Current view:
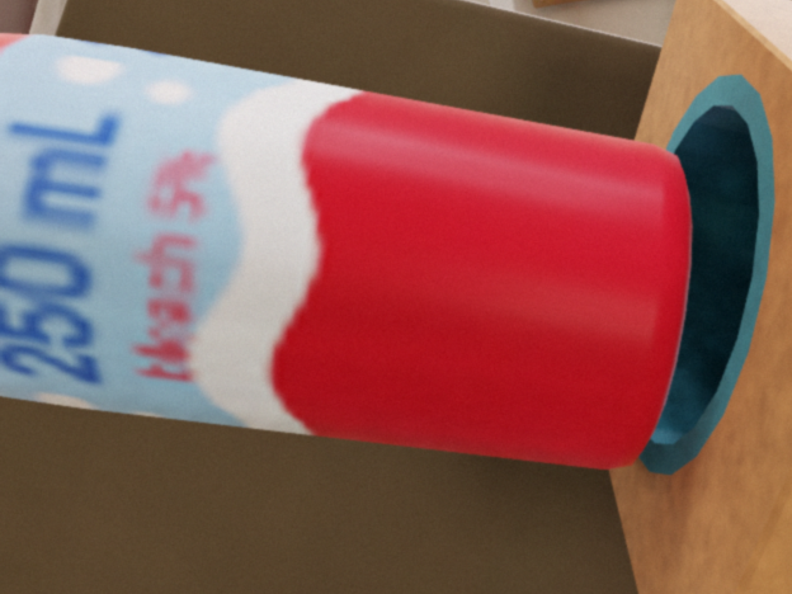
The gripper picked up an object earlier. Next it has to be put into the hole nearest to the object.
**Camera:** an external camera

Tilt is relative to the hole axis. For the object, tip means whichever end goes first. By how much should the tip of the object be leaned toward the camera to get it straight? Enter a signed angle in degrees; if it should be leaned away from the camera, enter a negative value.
-7°
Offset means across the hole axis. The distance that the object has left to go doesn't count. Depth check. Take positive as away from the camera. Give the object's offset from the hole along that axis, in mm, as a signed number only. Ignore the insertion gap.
+1.9
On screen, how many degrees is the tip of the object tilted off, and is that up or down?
2°, up
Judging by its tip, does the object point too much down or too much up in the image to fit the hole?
up
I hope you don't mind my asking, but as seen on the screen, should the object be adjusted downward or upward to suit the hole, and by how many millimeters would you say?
Upward, 5.8 mm
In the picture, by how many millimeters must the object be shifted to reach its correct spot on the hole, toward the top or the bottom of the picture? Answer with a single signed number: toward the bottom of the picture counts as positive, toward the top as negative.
-5.8 mm
